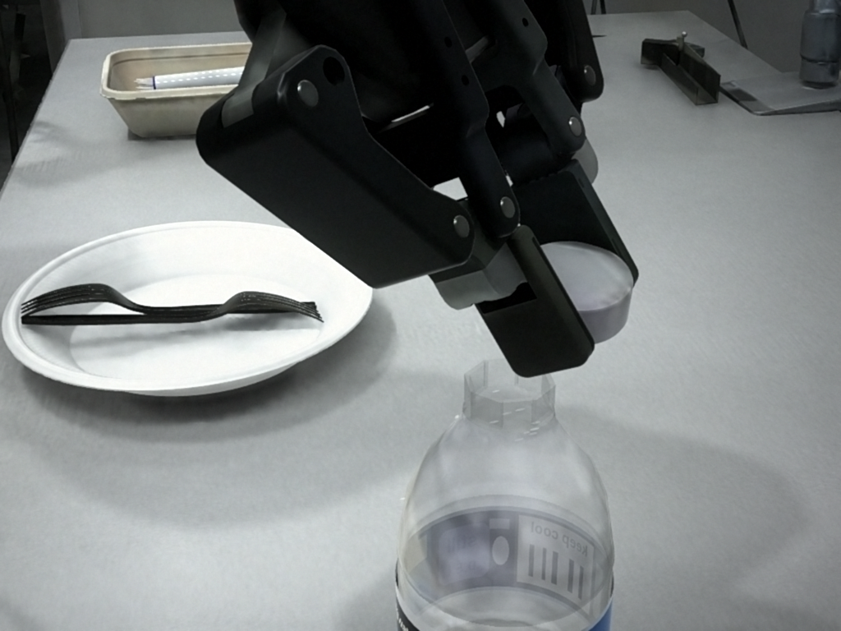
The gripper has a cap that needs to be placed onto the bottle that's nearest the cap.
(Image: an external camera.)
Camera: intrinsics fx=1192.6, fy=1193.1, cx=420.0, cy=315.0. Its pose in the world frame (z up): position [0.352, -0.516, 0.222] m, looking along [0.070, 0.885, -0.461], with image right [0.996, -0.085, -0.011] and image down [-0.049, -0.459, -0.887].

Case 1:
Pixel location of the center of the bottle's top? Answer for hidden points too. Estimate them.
x=509, y=379

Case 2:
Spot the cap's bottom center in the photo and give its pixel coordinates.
x=570, y=310

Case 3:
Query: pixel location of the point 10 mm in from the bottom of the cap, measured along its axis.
x=573, y=279

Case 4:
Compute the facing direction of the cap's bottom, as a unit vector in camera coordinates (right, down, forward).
[-0.02, 0.78, 0.63]

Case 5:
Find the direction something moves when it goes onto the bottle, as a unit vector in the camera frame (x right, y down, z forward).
[0.01, 0.89, 0.46]

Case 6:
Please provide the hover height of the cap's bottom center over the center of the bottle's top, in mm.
19

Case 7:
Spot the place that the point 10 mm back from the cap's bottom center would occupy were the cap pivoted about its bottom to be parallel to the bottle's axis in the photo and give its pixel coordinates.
x=571, y=275

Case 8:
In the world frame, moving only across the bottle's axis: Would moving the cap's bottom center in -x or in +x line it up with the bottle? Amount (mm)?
15 mm -x

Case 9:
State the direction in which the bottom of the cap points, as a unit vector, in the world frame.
[-0.01, 0.20, -0.98]

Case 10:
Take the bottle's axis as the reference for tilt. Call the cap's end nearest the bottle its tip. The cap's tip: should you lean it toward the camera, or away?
toward

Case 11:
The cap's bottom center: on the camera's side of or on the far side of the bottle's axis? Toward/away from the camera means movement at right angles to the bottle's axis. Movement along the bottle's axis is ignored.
far side

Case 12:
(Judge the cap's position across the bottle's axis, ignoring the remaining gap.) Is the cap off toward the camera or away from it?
away

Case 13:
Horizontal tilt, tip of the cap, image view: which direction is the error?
Left

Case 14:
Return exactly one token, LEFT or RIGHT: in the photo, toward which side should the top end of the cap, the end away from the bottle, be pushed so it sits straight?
LEFT

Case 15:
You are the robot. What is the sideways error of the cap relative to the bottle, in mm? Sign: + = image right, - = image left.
+15 mm

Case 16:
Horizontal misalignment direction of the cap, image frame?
right
